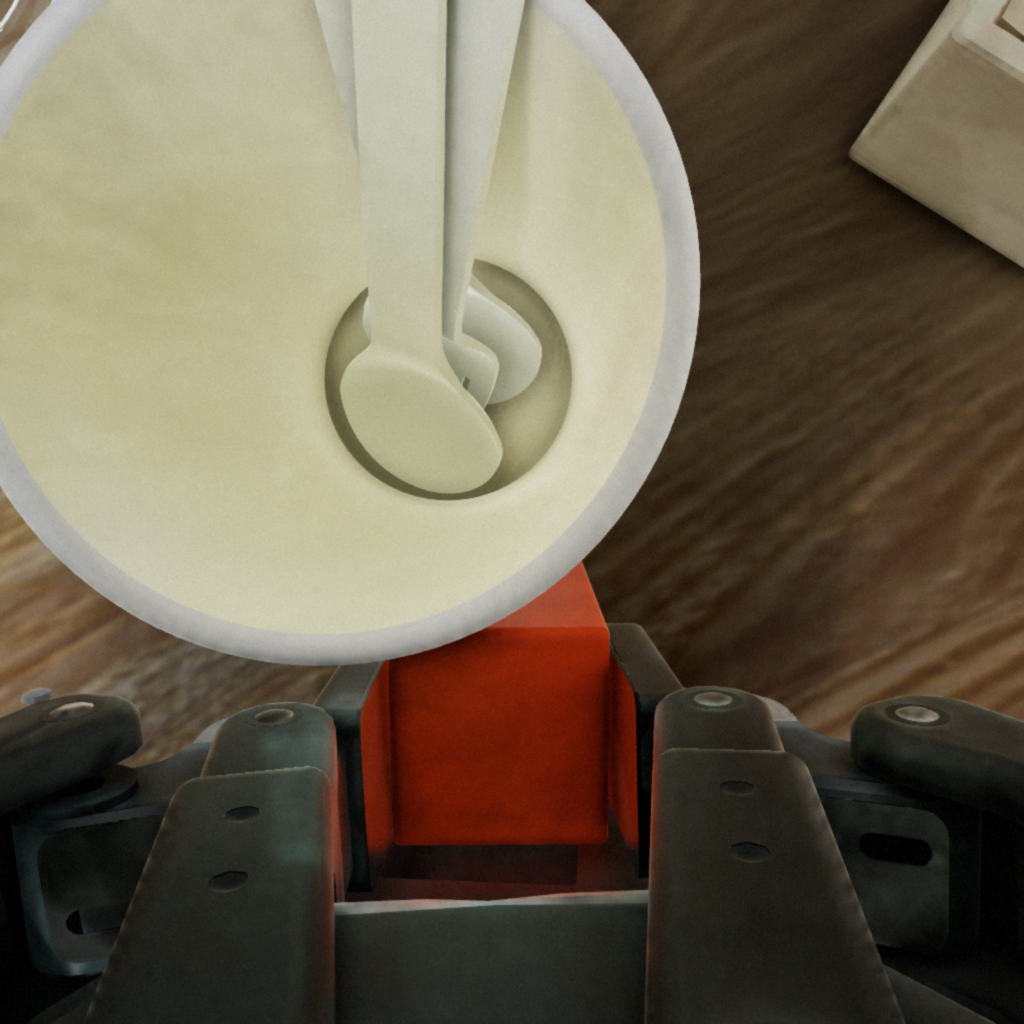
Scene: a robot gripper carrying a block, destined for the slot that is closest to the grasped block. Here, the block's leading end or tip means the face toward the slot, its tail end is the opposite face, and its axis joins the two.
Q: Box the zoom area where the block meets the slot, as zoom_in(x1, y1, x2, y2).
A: zoom_in(220, 474, 770, 1024)
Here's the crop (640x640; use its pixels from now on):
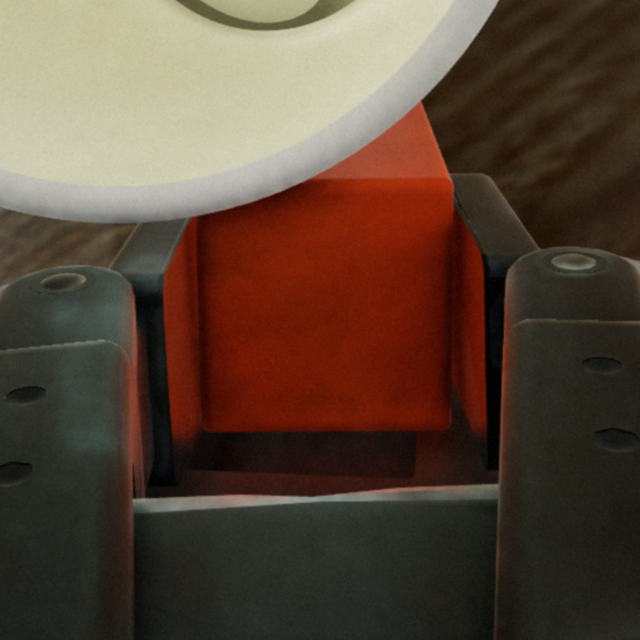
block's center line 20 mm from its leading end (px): (327, 189)
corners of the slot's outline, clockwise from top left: (243, 301), (422, 306), (414, 479), (143, 467)
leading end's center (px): (328, 327)
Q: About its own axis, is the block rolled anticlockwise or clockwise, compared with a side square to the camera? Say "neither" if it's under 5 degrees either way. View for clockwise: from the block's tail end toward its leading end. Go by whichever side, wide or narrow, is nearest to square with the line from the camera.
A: neither
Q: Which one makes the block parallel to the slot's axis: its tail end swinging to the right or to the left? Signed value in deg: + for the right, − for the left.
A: 0
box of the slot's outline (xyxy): [143, 301, 422, 479]
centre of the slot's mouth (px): (310, 371)
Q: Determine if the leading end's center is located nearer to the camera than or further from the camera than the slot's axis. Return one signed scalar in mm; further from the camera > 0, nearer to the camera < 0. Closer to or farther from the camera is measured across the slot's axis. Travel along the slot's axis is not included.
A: 2.1
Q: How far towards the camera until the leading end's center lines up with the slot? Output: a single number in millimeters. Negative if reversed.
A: 2.1
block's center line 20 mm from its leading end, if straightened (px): (328, 187)
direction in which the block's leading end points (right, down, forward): [0.01, 0.99, 0.15]
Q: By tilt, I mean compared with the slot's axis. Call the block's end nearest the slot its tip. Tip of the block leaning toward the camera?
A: No
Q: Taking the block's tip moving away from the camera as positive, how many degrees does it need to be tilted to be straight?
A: -5°
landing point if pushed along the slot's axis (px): (329, 365)
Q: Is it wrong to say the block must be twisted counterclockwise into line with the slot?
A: Yes
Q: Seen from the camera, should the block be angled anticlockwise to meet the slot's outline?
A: No
